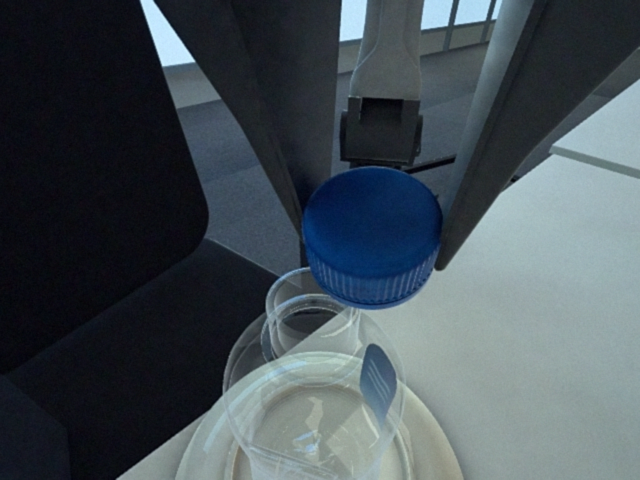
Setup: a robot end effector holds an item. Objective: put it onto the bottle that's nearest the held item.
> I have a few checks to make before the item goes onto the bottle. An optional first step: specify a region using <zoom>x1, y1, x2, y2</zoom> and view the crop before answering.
<zoom>230, 120, 530, 420</zoom>
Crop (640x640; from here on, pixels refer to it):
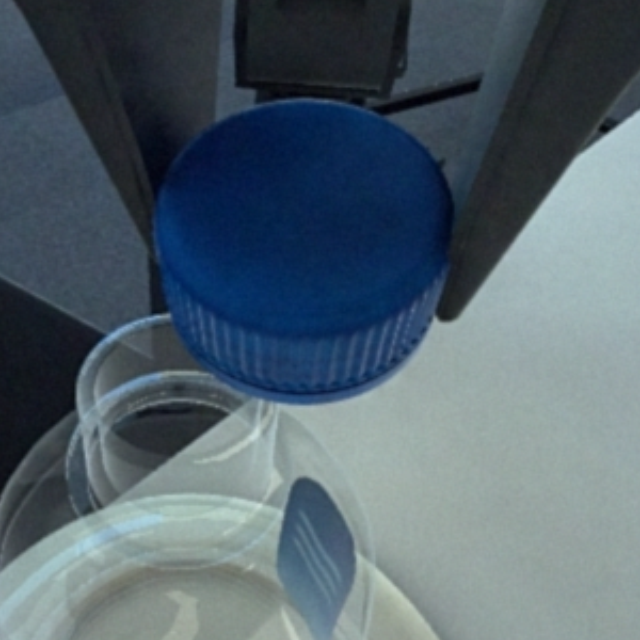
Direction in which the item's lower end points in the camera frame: [0.10, 0.58, 0.81]
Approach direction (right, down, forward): [0.00, 0.78, 0.63]
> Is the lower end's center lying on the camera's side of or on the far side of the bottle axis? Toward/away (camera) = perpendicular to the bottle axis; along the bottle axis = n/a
Far side
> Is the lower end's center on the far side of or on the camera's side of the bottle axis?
Far side
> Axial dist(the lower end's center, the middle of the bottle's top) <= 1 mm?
No
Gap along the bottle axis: 14 mm
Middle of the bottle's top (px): (178, 382)
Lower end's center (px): (297, 283)
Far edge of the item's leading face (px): (295, 183)
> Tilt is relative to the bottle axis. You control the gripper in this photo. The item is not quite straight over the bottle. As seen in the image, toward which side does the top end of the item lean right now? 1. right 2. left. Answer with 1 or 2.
2
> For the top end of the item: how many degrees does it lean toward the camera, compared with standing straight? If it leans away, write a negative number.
+16°
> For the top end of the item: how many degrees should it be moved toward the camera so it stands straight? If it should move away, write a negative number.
-16°
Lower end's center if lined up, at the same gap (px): (177, 301)
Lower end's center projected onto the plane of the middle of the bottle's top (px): (287, 363)
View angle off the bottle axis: 41 degrees
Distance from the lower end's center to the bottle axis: 15 mm
